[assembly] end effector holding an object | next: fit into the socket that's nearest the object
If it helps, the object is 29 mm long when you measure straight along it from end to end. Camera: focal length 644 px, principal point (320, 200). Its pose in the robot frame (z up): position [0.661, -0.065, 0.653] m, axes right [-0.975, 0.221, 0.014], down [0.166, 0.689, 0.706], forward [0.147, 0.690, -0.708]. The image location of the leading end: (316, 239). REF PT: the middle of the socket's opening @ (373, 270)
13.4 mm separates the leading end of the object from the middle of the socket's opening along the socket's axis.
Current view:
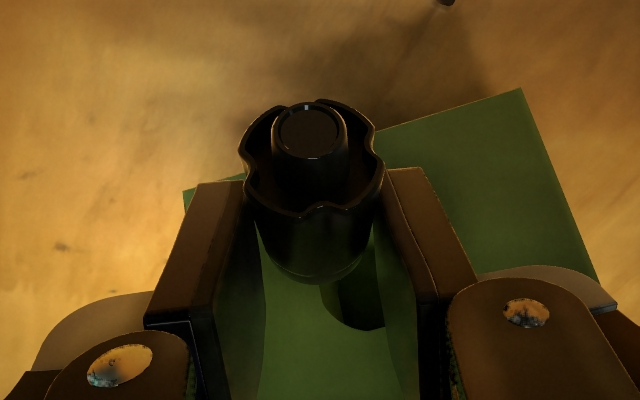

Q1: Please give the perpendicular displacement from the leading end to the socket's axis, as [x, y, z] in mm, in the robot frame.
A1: [-6.4, 0.5, 2.2]

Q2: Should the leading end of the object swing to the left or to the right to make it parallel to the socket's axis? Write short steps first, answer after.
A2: Leading end at (316, 239)
20 mm back along its center line: (311, 169)
If it were straight, that would be at (276, 189)
The difference has a component of 33.5 px to the right
At about 7.46 px/mm, that's 33.5 / 7.46 = 4.5 mm
Its rear end leans asin(4.5 / 20) = 13° that way, so its leading end points to the left
So: right

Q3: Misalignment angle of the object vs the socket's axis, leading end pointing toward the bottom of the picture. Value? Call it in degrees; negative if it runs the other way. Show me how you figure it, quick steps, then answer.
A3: Leading end at (316, 239)
20 mm back along its center line: (311, 169)
If it were straight, that would be at (276, 189)
The difference has a component of 18.9 px toward the top of the picture
At about 7.03 px/mm, that's 18.9 / 7.03 = 2.7 mm
Its rear end leans asin(2.7 / 20) = 8° that way, so its leading end points toward the bottom of the picture
So: 8

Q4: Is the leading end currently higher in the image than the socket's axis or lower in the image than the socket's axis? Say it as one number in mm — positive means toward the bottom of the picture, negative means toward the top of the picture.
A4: -1.6

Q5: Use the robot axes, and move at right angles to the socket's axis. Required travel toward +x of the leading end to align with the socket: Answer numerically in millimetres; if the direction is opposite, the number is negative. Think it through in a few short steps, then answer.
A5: Move to the right ≈ 6.6 mm, along [-0.99, -0.01, 0.11]
Move toward the bottom of the picture ≈ 1.6 mm, along [0.10, 0.36, 0.93]
x: 6.6 × -0.99 + 1.6 × 0.1 = -6.4 mm
So: -6.4

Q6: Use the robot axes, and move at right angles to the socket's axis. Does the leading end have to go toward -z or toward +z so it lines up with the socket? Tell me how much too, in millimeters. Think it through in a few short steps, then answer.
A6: Move to the right ≈ 6.6 mm, along [-0.99, -0.01, 0.11]
Move toward the bottom of the picture ≈ 1.6 mm, along [0.10, 0.36, 0.93]
z: 6.6 × 0.11 + 1.6 × 0.93 = 2.2 mm
So: +z, 2.2 mm

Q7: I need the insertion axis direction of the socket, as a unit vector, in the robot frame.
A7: [-0.05, 0.93, -0.36]
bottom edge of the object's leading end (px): (315, 286)
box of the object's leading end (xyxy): [266, 197, 365, 286]
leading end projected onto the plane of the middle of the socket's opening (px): (335, 264)
